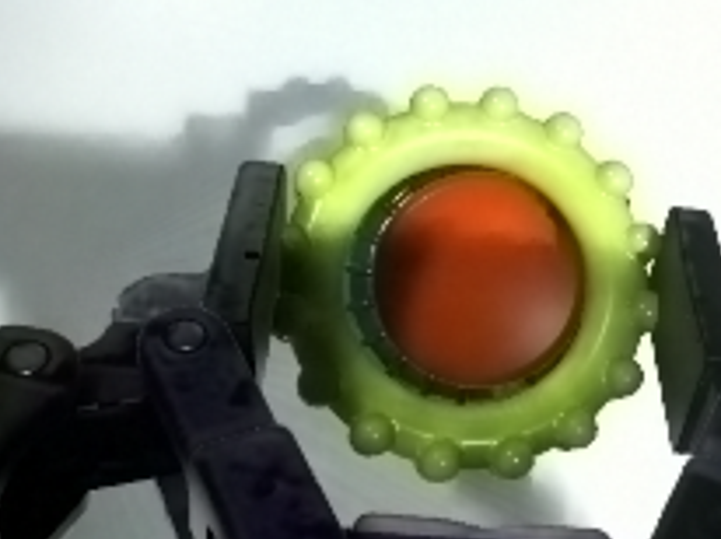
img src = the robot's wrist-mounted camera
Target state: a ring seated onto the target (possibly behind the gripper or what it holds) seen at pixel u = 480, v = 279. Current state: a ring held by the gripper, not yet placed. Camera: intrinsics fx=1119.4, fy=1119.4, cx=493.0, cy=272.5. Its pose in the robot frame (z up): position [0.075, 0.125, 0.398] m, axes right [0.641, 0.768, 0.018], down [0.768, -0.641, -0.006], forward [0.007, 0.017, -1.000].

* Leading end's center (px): (462, 289)
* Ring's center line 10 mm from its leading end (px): (468, 281)
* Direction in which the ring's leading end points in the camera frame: [-0.13, 0.15, 0.98]
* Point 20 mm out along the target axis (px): (480, 279)

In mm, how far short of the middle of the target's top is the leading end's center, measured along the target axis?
Hard to tell from nearly end-on: probably 0 to 15 mm. A side view would settle it.
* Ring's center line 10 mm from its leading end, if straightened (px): (461, 289)

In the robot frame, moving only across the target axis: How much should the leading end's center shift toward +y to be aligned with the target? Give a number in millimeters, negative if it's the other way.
3

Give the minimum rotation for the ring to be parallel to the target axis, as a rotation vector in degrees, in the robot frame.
[10, 2, 0]

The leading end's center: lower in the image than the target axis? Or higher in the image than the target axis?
Lower

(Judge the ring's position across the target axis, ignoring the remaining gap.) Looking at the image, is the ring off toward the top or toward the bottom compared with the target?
It's off toward the bottom of the image.

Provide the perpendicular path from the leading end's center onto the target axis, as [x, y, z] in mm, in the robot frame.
[0.8, 3.4, 0.0]

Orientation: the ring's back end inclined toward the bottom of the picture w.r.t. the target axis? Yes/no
No

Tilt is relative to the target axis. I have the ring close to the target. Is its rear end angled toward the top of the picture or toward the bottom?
Top

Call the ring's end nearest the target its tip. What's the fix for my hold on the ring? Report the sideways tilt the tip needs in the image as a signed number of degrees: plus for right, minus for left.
7°

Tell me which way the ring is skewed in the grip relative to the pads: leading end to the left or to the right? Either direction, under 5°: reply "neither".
neither
